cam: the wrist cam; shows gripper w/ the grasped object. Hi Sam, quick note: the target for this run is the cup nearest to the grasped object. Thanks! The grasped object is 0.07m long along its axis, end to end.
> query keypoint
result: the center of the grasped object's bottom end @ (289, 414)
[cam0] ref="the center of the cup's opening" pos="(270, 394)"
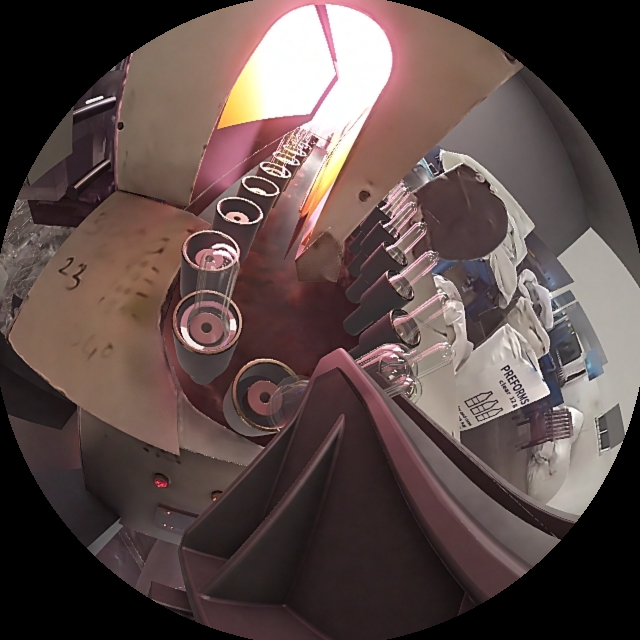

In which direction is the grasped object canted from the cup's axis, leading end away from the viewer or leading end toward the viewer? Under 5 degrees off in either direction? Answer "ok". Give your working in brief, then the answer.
If it were straight, the grasped object would be seen about 23° from end-on
It's seen about 32° from end-on
Its rear end leans 32 - 23 = 9° away from the viewer, so its leading end points toward the viewer
Final answer: Toward
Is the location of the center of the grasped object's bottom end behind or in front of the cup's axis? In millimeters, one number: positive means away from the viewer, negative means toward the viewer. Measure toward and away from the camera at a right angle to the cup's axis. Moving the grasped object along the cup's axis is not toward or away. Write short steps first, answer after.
Leading end at (289, 414), cup at (270, 394)
Gap along the axis ≈ 4.2 mm
Pushed straight in, it lands at (286, 415)
Its miss has a component of 4.0 px away from the viewer
Scale that way ≈ 1.84 px/mm
Offset = 4.0 / 1.84 = 2.2 mm
Final answer: +2.2
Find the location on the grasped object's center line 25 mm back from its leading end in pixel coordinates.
(321, 401)
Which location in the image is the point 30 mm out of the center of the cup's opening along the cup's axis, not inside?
(293, 377)
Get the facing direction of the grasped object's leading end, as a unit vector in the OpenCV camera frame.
[-0.59, 0.51, 0.62]
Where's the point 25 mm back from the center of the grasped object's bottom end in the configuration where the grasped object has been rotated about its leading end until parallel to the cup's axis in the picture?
(313, 404)
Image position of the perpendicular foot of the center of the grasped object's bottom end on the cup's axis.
(272, 392)
